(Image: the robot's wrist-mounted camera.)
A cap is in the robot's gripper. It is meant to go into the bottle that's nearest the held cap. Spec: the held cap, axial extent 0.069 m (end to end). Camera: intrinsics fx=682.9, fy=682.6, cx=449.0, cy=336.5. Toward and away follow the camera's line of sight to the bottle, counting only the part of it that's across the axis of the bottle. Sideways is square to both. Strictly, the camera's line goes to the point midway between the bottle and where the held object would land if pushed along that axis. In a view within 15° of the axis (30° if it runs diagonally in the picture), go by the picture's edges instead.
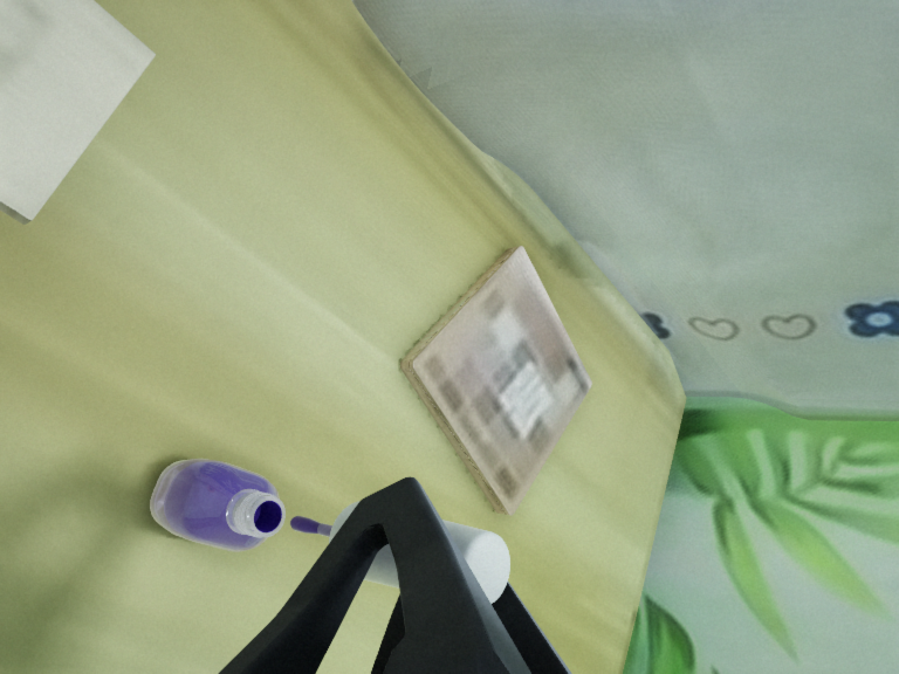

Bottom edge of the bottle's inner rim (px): [263, 532]
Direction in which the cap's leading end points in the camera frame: [-0.70, 0.06, 0.71]

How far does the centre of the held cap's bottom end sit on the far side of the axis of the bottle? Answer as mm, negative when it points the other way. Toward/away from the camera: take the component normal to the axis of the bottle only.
-6.4

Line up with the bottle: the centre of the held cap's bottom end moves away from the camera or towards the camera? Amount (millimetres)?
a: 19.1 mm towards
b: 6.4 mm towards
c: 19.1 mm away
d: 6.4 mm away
d
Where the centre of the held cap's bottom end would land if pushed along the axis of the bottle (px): [249, 511]
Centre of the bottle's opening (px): [268, 516]
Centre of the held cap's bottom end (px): [294, 522]
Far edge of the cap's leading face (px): [300, 524]
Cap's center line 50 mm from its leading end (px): [423, 553]
